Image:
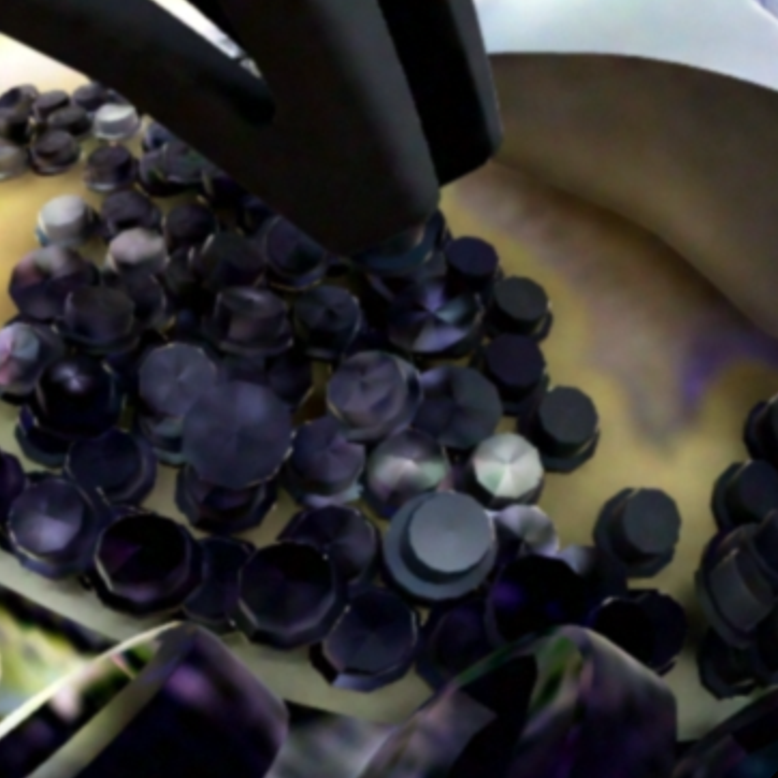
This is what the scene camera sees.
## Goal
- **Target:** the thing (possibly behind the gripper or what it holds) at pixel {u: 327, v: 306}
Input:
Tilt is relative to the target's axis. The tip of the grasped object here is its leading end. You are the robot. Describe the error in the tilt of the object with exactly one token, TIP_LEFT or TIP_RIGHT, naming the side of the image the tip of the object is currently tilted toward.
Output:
TIP_LEFT
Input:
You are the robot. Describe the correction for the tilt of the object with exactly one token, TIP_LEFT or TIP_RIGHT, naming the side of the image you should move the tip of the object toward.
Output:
TIP_RIGHT
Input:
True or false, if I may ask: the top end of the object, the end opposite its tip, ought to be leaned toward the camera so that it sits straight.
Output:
False
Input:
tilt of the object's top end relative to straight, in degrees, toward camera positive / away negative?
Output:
+4°
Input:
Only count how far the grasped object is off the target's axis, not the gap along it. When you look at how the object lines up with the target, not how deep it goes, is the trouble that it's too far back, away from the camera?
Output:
No
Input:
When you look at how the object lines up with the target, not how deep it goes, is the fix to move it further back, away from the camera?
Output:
Yes
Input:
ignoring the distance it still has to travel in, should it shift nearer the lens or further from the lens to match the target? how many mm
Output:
further from the lens, 8 mm
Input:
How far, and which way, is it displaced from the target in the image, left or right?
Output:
5 mm right
